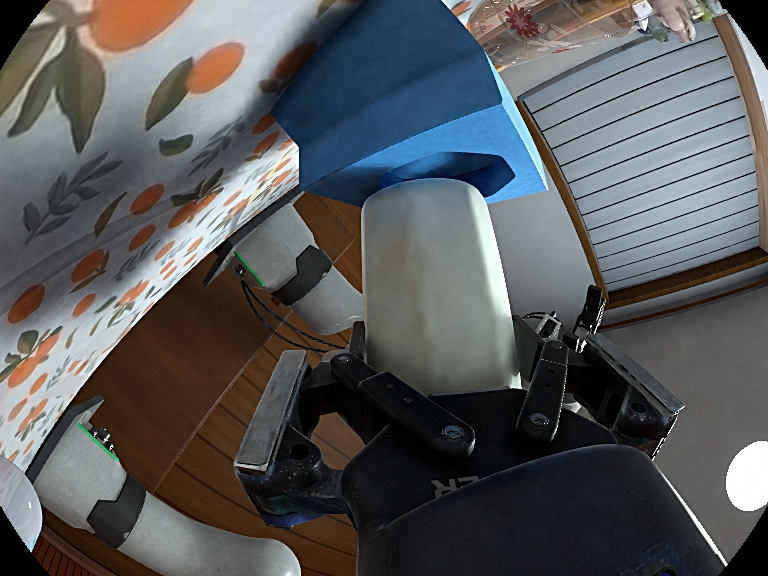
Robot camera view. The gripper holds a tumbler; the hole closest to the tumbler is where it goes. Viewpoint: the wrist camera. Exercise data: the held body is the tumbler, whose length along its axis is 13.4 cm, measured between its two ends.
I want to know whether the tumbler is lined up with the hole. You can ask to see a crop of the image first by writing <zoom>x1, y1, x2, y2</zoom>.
<zoom>260, 120, 590, 450</zoom>
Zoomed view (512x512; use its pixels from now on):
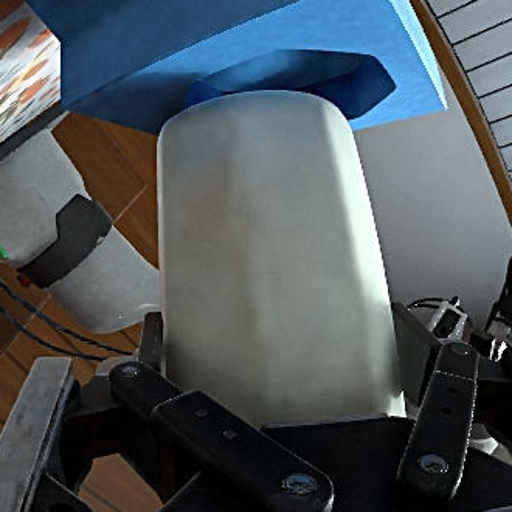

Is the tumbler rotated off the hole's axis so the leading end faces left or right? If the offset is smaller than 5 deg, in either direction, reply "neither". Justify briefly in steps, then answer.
Leading end at [249, 125]
50 mm back along its center line: [267, 265]
If it were straight, that would be at [266, 265]
The difference has a component of 1.3 px right
At about 2.95 px/mm, that's 1.3 / 2.95 = 0.4 mm
Its back end leans asin(0.4 / 50) = 0° that way
=> neither

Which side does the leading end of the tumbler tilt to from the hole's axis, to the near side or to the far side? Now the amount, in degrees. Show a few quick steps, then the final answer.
If it were straight, the tumbler would be seen about 70° from end-on
It's seen about 70° from end-on
Its back end leans 70 - 70 = 0°
=> 0 deg

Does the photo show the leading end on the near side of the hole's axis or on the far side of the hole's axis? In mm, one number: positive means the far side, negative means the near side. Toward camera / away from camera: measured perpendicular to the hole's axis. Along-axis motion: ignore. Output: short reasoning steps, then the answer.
Leading end at [249, 125], hole at [289, 100]
Gap along the axis ≈ 2.6 mm
Pushed straight in, it lands at [249, 118]
Its miss has a component of 12.4 px to the far side
Scale that way ≈ 1.05 px/mm
Offset = 12.4 / 1.05 = 11.8 mm
=> 11.8
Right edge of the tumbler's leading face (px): [339, 113]
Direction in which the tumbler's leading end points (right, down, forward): [-0.10, -0.99, 0.07]
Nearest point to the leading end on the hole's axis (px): [290, 107]
